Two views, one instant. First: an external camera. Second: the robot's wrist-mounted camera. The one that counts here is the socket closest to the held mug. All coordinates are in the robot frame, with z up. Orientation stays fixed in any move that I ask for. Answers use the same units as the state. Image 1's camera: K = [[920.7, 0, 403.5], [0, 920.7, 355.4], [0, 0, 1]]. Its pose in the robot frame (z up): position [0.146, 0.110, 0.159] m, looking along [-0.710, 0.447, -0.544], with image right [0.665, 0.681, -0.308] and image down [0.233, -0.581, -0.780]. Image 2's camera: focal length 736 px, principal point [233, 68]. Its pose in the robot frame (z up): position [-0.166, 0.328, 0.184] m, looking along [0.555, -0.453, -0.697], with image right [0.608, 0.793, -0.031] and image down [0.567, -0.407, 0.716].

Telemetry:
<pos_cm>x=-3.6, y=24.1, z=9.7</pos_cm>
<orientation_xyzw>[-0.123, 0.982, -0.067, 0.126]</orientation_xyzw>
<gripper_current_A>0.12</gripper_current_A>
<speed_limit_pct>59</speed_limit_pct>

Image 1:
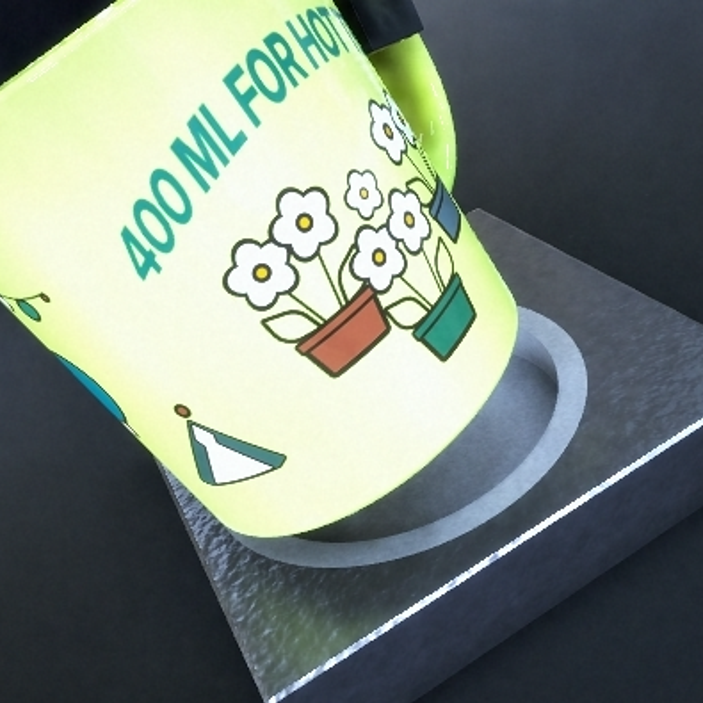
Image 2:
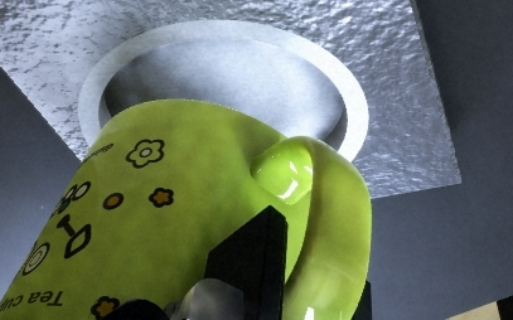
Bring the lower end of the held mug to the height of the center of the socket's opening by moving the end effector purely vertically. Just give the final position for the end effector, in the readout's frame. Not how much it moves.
x=-3.6, y=24.1, z=8.0
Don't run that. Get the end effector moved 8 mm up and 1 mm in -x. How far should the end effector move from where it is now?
x=-0.1, y=0.0, z=0.8
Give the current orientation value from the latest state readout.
[-0.123, 0.982, -0.067, 0.126]
